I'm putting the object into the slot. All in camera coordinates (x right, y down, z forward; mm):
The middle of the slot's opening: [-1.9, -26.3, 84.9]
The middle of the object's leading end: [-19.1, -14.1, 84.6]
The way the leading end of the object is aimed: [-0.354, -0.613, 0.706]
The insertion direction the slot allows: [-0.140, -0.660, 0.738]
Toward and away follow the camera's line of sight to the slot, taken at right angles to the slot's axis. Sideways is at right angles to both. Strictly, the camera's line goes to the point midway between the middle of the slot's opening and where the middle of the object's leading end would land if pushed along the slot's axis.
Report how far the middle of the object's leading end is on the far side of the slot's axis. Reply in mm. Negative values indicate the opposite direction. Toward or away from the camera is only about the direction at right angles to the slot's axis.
8.7
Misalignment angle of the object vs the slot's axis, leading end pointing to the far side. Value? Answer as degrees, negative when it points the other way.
1
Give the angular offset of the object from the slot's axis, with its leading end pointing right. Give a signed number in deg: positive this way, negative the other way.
-13
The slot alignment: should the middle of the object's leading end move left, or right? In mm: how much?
18.3 mm right
